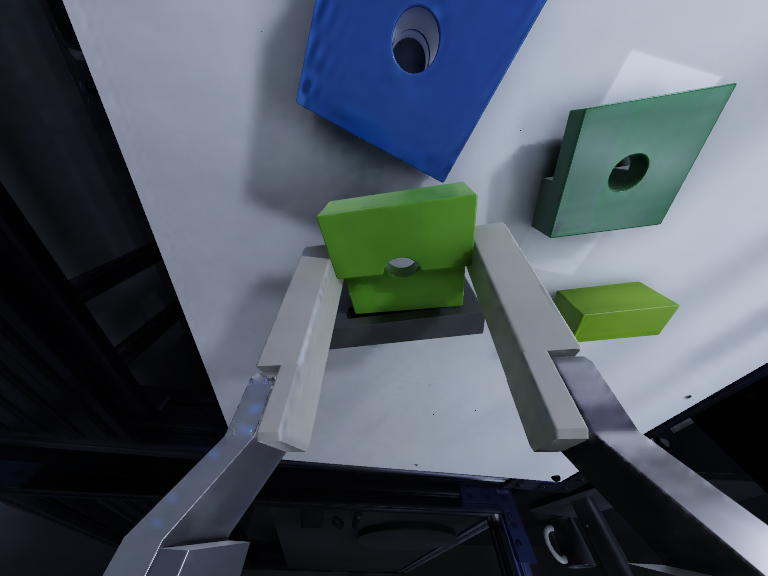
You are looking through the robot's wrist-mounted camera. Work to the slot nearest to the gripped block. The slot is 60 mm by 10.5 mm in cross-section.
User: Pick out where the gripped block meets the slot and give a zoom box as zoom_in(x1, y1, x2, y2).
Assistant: zoom_in(310, 140, 570, 400)
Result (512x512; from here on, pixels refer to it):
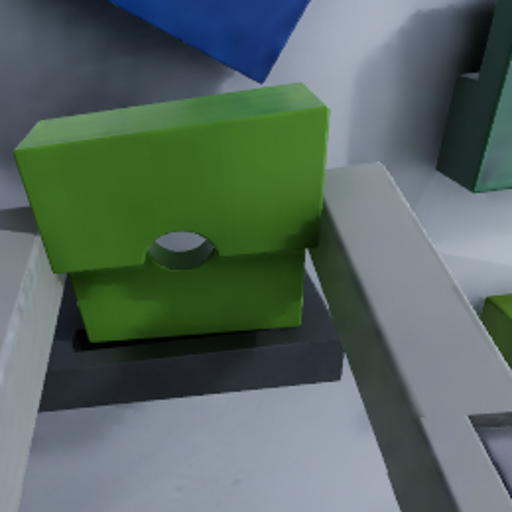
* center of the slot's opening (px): (173, 329)
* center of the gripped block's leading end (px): (191, 323)
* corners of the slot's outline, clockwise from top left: (75, 329), (273, 305), (281, 328), (70, 352)
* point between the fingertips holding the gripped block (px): (178, 212)
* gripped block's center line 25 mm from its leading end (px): (182, 249)
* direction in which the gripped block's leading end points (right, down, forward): [0.15, 0.80, 0.58]
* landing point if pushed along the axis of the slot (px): (192, 327)
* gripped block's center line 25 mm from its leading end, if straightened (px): (182, 248)
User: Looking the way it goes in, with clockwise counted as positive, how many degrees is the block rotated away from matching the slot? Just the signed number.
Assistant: +3
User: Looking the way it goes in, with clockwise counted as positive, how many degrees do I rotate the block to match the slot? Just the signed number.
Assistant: -3
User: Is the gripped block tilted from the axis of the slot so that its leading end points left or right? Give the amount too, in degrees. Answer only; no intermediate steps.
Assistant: 0°
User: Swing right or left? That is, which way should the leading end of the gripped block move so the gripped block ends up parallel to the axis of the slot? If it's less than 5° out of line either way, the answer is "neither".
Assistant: neither
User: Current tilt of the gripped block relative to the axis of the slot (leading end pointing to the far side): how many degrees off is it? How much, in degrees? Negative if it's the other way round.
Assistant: 2
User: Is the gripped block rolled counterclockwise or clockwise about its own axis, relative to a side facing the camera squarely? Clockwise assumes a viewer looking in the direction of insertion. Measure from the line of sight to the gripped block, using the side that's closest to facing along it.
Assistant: clockwise
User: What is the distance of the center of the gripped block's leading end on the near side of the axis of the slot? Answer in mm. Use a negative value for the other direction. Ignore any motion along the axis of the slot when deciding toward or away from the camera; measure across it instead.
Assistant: 0.3
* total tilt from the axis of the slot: 2°
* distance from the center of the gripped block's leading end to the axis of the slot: 5.5 mm
